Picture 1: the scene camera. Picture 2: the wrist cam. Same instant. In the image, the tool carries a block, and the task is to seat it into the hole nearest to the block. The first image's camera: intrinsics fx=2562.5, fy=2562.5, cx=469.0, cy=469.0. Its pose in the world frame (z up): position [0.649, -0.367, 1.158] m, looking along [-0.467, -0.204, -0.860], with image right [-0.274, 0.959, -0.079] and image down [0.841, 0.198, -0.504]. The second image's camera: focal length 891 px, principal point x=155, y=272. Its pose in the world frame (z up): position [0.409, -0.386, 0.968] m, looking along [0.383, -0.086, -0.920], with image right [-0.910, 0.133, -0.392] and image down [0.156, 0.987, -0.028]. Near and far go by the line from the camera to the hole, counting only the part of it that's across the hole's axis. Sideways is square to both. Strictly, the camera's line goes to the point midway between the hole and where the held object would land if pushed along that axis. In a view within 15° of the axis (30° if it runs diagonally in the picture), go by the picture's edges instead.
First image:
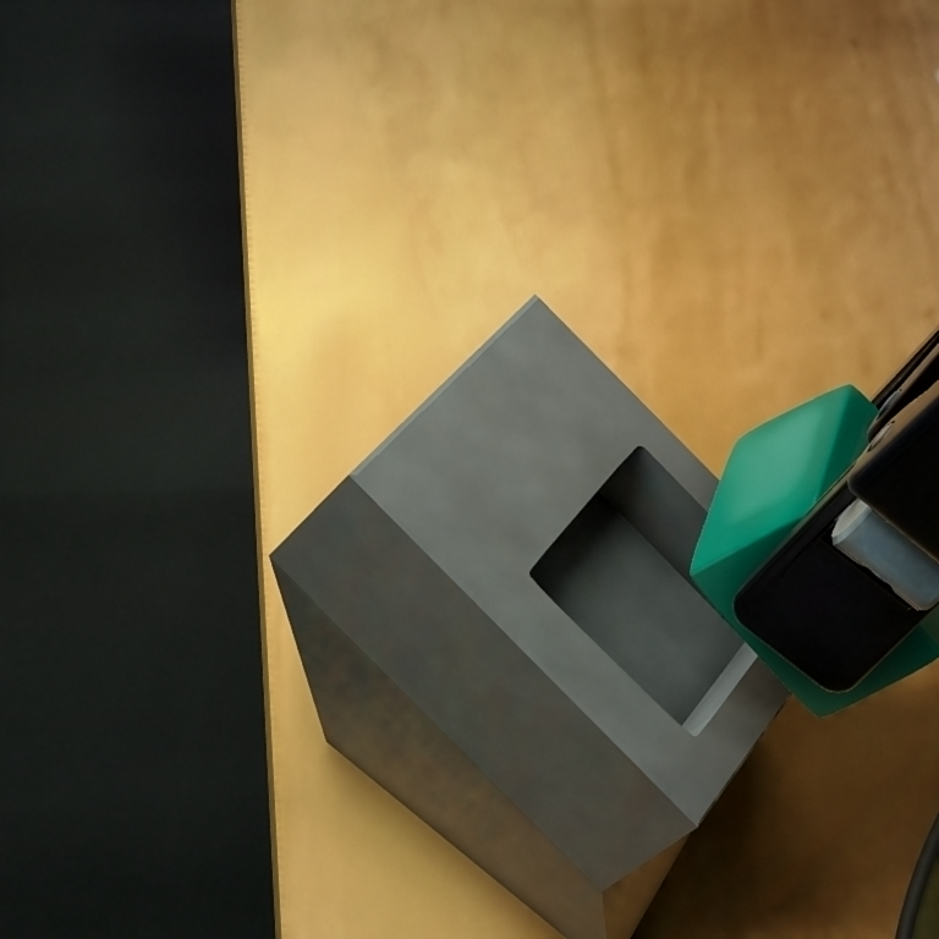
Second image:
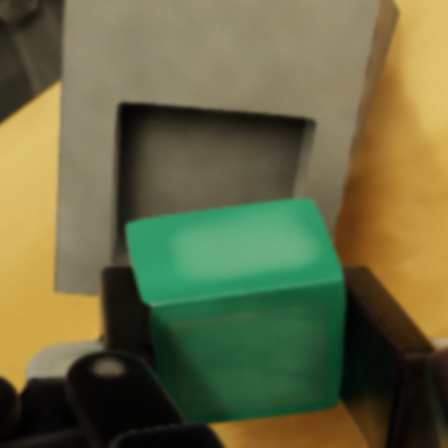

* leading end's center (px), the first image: x=774, y=578
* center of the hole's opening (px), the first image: x=665, y=587
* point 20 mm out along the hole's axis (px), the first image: x=739, y=528
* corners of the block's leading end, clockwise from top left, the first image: x=734, y=436, x=859, y=583, x=817, y=726, x=682, y=573
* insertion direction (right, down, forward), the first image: [-0.51, 0.48, 0.71]
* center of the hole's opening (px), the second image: x=206, y=195
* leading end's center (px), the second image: x=223, y=273
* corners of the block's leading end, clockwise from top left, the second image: x=123, y=217, x=313, y=194, x=310, y=323, x=143, y=343
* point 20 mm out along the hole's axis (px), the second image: x=206, y=238
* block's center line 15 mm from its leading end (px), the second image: x=233, y=327
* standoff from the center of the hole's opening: 14 mm
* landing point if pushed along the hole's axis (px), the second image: x=222, y=242
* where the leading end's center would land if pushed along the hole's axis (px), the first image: x=722, y=618

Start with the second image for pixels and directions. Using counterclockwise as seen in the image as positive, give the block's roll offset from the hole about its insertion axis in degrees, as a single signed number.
10

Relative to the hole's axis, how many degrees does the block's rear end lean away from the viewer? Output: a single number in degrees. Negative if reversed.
13

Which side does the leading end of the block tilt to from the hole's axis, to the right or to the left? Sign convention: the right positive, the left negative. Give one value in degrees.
-7

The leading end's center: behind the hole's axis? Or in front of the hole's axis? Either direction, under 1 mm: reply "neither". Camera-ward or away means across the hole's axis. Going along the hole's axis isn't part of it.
behind

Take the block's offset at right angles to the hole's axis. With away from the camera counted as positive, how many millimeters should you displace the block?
-11 mm

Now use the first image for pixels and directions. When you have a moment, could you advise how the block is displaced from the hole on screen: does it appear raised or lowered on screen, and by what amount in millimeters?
Lowered, 9 mm

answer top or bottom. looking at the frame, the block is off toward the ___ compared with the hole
bottom
